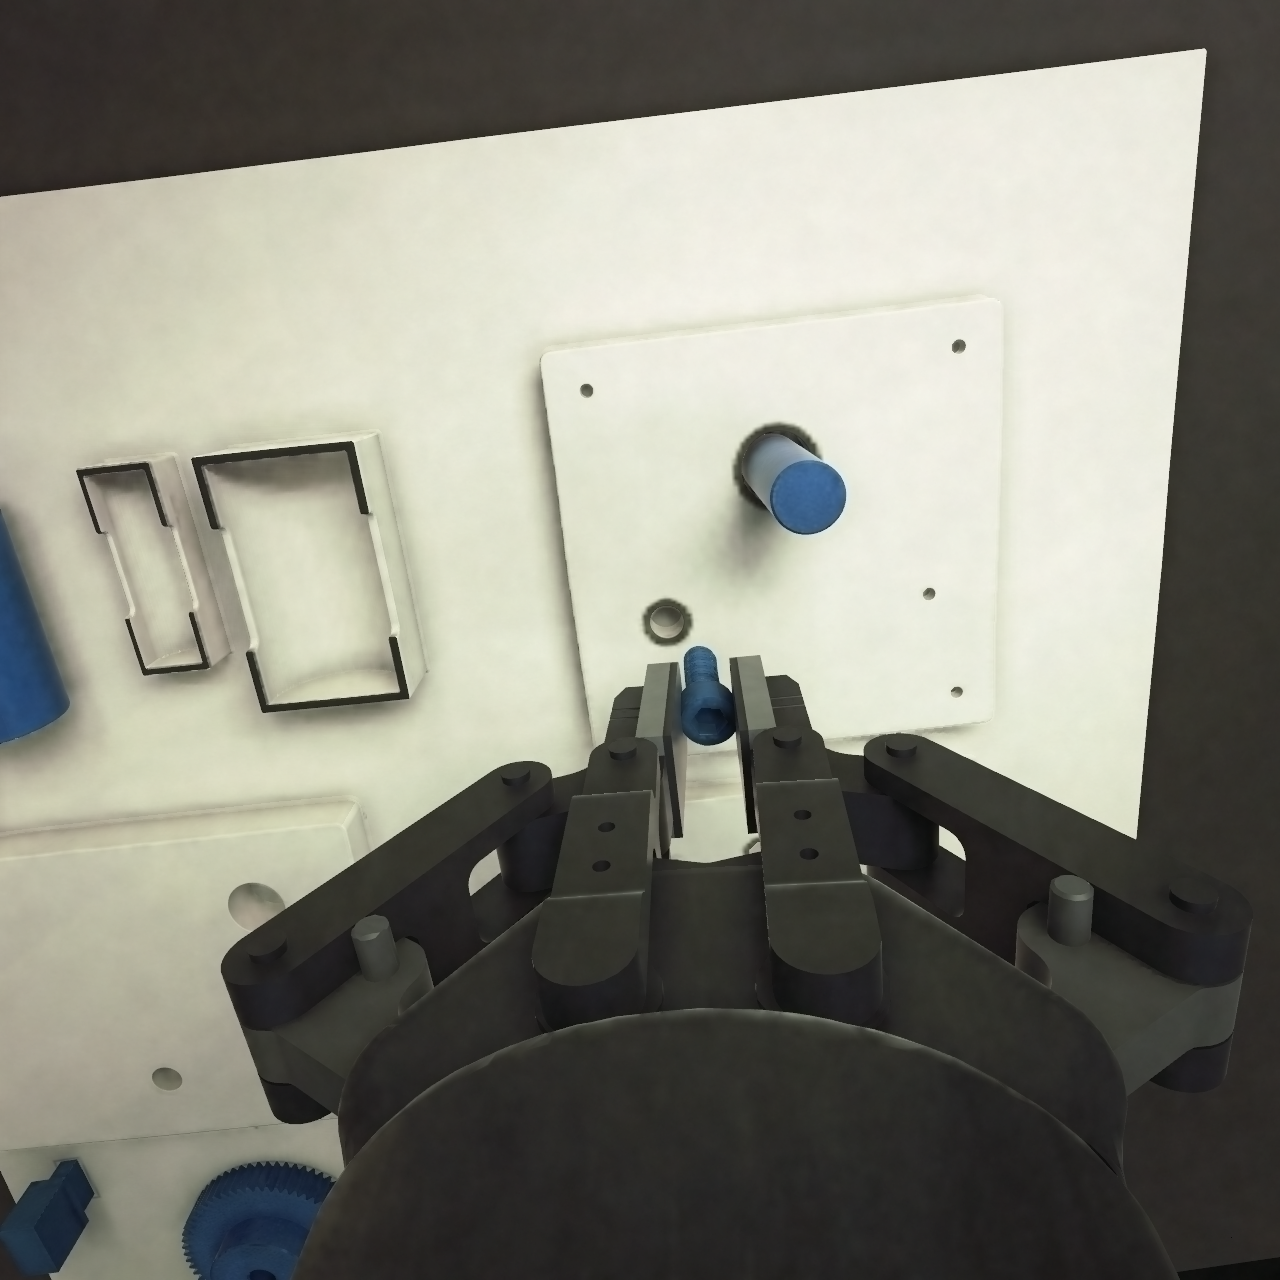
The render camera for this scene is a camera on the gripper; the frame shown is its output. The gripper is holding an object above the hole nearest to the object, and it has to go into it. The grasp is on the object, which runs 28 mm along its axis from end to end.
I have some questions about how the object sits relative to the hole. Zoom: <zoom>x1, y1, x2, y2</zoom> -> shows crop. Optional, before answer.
<zoom>610, 590, 790, 770</zoom>
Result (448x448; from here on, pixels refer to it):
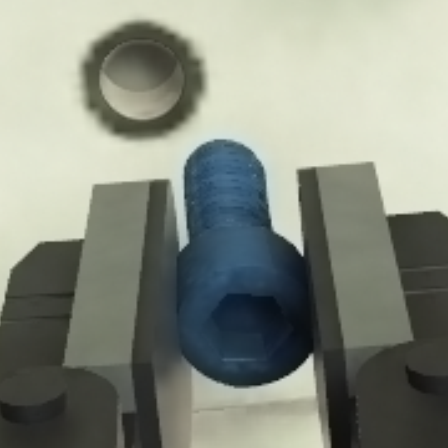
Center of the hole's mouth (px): x=141, y=81
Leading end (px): x=223, y=174
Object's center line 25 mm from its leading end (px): x=244, y=311
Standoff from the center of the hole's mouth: 23 mm
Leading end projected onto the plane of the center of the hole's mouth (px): x=206, y=96
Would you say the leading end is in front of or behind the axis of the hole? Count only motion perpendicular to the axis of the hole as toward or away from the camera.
Behind
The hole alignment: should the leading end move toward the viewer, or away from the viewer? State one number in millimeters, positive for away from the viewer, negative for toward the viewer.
-3
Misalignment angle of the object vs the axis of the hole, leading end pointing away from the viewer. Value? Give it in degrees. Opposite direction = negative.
-7.2
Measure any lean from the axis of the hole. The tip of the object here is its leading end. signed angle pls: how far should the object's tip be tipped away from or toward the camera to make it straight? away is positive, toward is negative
+7.2°
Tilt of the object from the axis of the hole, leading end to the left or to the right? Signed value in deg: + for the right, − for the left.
1.5
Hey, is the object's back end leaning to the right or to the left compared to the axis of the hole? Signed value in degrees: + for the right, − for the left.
-1.5
